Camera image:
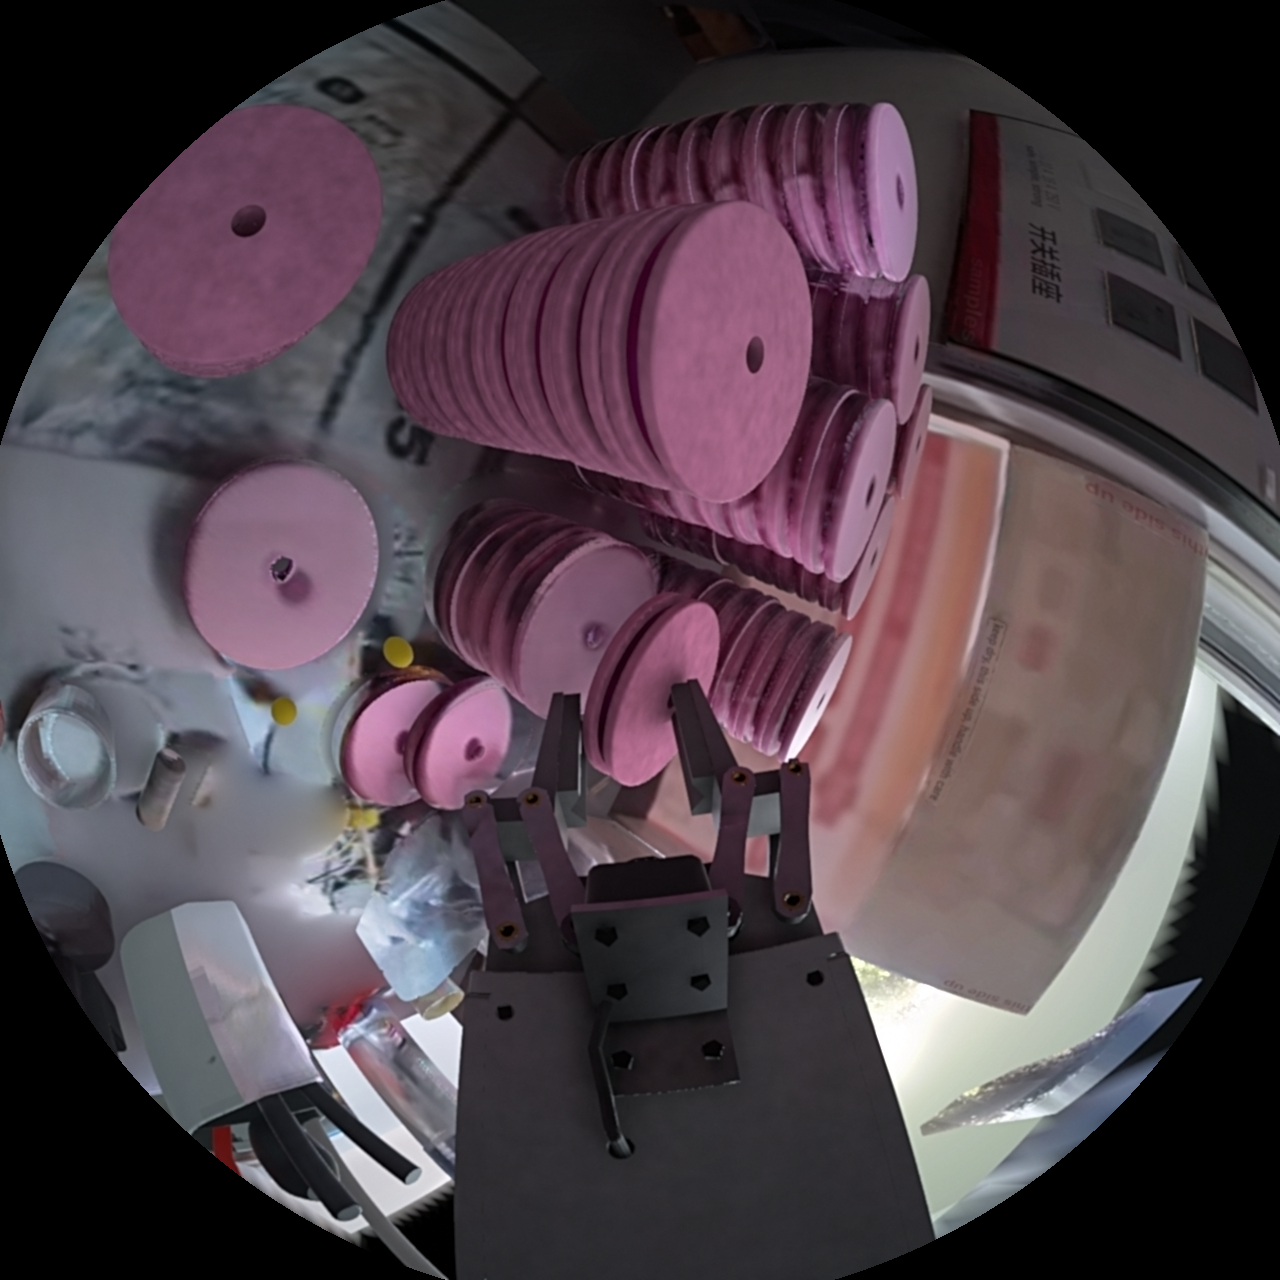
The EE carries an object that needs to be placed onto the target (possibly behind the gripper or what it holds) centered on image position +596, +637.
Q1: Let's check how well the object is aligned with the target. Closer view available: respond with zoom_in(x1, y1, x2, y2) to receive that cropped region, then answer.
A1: zoom_in(460, 460, 820, 820)
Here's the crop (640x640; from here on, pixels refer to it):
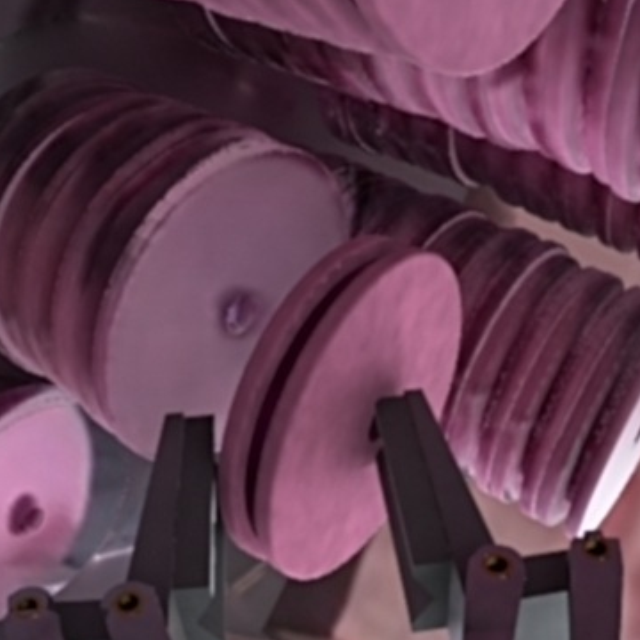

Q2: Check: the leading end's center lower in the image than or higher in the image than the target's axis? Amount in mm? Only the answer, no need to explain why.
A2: Lower, 8 mm

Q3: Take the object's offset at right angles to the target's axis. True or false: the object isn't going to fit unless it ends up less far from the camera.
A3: True

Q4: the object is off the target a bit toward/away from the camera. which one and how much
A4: away, 17 mm

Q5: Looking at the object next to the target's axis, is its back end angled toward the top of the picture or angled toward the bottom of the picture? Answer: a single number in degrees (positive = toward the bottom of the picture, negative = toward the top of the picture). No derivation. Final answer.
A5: -5.8

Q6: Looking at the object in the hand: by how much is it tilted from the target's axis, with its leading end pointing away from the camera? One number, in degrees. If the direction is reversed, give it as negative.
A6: -0.8

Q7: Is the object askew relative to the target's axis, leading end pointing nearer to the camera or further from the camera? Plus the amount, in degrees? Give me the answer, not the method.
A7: Nearer, 0.8 degrees
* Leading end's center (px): (327, 399)
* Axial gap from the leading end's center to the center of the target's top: 25 mm
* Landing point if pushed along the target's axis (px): (257, 357)
